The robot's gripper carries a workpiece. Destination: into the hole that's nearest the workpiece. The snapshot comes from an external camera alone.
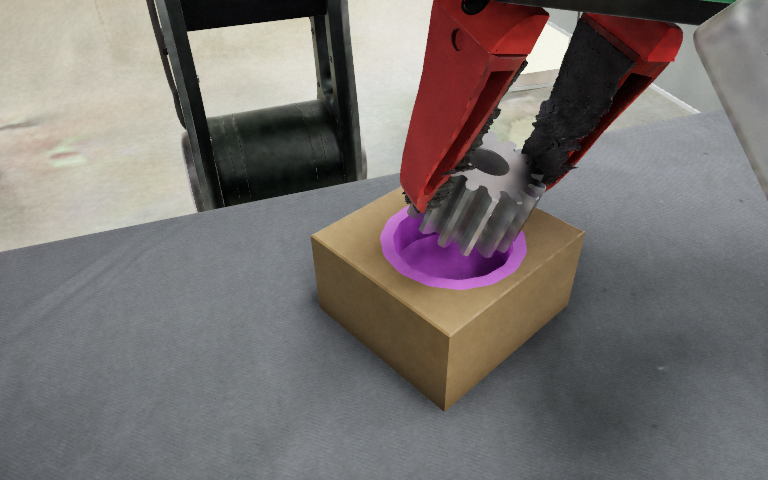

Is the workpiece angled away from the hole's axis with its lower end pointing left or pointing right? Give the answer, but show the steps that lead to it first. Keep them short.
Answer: Lower end at [460, 216]
20 mm back along its center line: [481, 172]
If it were straight, that would be at [463, 168]
The difference has a component of 18.5 px right
At about 2.98 px/mm, that's 18.5 / 2.98 = 6.2 mm
Its top leans asin(6.2 / 20) = 18° that way, so its lower end points left
Answer: left
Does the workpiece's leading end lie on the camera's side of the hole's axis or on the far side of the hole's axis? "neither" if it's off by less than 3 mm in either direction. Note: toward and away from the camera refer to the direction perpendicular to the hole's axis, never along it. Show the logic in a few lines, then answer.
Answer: Lower end at [460, 216], hole at [452, 239]
Gap along the axis ≈ 10.0 mm
Pushed straight in, it lands at [458, 237]
Its miss has a component of 1.8 px away from the camera
Scale that way ≈ 1.68 px/mm
Offset = 1.8 / 1.68 = 1.1 mm
Answer: neither
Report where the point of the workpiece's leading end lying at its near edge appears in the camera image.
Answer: [457, 254]
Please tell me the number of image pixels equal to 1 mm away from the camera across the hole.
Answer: 1.7
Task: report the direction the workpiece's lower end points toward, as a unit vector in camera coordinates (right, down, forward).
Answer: [-0.29, 0.71, 0.64]
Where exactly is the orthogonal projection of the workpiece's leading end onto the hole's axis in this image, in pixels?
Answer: [454, 217]
